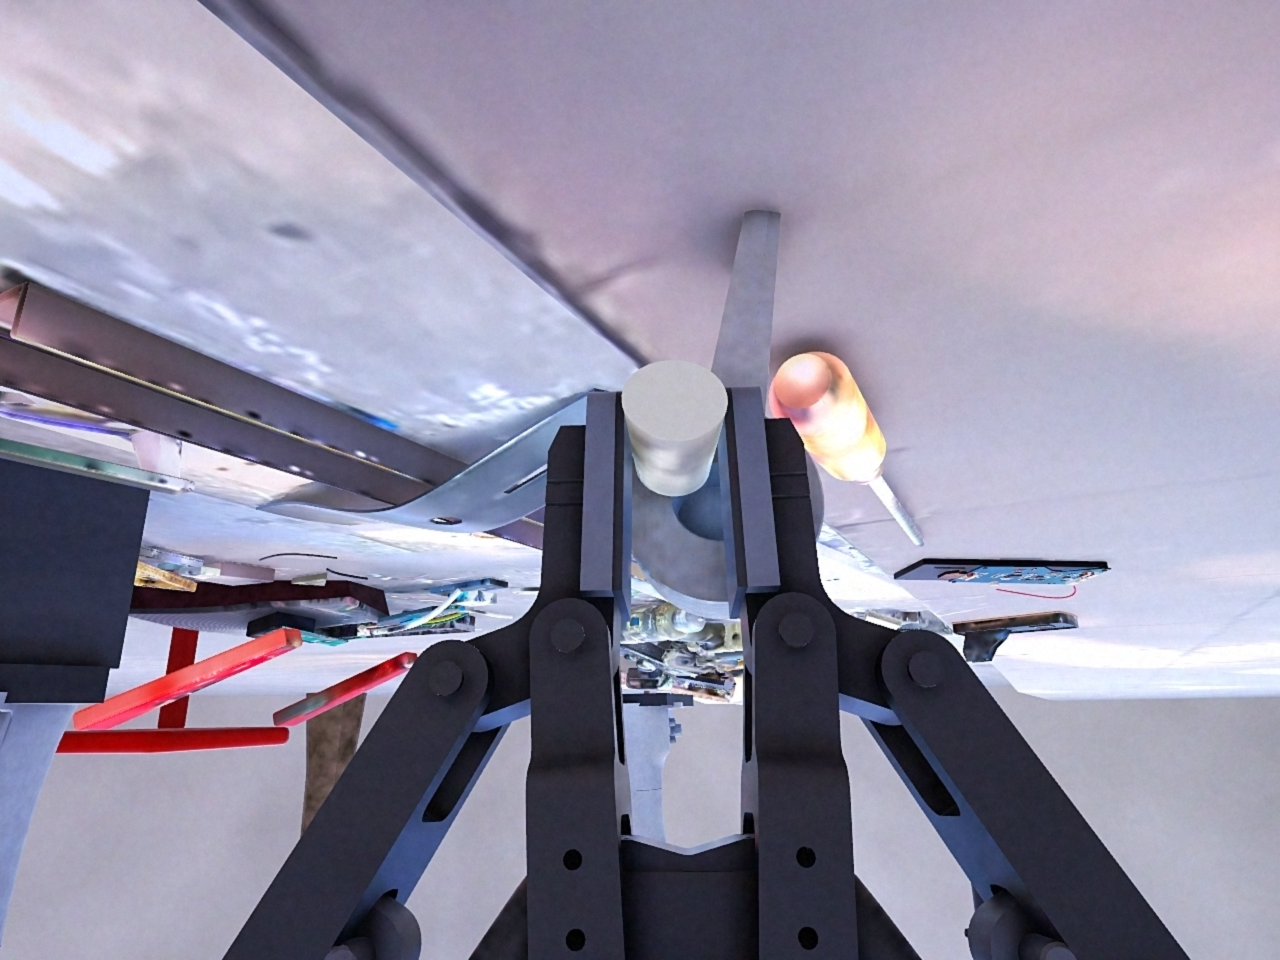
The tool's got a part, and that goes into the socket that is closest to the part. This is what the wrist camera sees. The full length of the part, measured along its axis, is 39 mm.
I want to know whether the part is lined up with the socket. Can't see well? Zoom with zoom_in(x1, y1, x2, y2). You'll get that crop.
zoom_in(480, 300, 810, 630)
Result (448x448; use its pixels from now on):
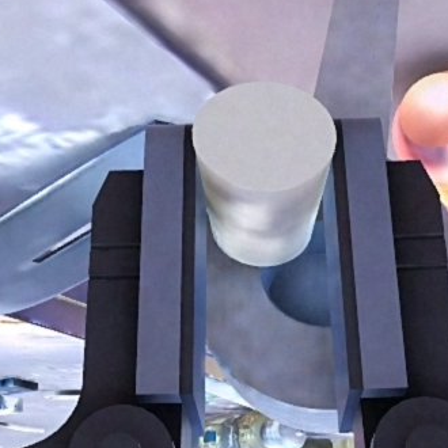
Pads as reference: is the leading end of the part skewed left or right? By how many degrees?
left, 1°
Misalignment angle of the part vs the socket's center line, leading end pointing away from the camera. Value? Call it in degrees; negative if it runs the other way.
1
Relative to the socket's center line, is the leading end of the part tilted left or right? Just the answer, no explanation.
left
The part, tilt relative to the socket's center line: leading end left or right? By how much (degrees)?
left, 4°
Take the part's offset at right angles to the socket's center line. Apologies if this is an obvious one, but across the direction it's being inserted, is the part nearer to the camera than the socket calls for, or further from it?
further
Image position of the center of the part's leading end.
(261, 228)
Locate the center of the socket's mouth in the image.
(325, 272)
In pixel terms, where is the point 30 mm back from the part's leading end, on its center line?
(264, 160)
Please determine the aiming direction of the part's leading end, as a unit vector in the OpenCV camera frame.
[0.03, 0.28, 0.96]
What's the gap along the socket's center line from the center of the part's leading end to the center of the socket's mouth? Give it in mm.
2.6 mm
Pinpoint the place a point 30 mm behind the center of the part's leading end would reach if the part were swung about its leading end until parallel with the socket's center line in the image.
(247, 159)
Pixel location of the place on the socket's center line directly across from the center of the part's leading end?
(325, 268)
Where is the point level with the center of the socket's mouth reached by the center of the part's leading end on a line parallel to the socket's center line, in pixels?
(262, 232)
